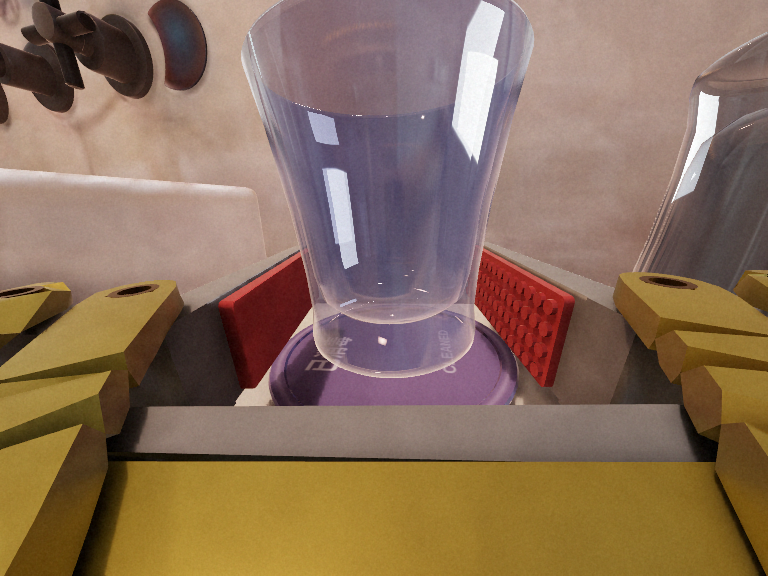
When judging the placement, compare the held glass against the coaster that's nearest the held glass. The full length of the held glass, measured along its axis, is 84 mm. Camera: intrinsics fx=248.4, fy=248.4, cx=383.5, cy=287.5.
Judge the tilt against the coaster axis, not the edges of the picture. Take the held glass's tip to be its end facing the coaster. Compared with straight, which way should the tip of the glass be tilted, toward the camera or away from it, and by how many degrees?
Toward the camera, 3°

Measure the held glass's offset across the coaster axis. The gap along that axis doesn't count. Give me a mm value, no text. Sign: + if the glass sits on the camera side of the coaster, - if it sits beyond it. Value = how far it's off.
-6.0

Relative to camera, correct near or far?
Near

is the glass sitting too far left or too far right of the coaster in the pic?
too far right

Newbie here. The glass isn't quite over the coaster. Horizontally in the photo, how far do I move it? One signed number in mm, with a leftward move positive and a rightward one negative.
+1.1 mm
